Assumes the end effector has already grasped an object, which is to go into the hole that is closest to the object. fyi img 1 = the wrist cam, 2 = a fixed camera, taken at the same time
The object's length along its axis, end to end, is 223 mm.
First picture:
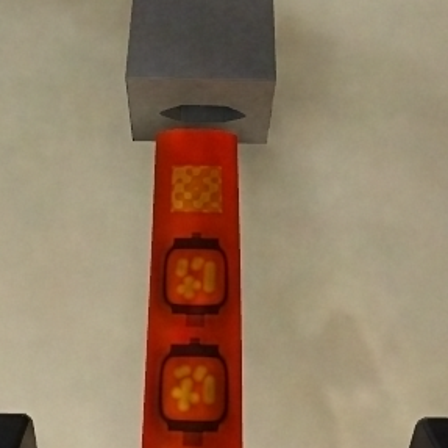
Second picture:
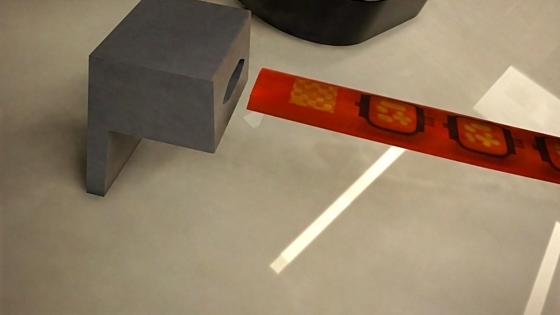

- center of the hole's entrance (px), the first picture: (202, 113)
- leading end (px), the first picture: (196, 133)
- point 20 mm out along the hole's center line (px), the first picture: (201, 173)
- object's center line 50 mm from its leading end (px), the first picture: (194, 305)
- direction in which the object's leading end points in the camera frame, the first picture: [0.03, -0.89, 0.45]
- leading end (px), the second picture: (254, 86)
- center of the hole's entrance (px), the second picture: (234, 79)
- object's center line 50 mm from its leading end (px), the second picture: (411, 124)
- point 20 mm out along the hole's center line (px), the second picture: (295, 92)
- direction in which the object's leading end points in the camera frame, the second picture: [-0.97, -0.24, 0.03]
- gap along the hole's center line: 7 mm
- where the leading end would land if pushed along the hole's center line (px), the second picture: (232, 81)
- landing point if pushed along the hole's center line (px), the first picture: (197, 113)

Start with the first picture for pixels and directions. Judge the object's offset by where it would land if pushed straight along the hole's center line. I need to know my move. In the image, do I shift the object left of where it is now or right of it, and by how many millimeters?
Right of it, 2 mm

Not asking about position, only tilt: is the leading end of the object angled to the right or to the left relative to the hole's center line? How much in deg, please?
left, 1°

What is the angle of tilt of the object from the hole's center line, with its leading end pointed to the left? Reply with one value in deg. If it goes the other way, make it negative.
1

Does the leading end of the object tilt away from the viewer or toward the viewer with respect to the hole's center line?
toward

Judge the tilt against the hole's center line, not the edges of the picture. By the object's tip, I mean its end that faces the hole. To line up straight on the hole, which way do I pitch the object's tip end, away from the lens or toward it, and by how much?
Away from the lens, 3°

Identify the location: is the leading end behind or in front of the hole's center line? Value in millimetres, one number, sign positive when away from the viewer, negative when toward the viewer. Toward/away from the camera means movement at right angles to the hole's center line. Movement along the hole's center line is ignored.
0

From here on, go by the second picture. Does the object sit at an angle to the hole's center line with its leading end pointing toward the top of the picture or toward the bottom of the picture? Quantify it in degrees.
up, 2°
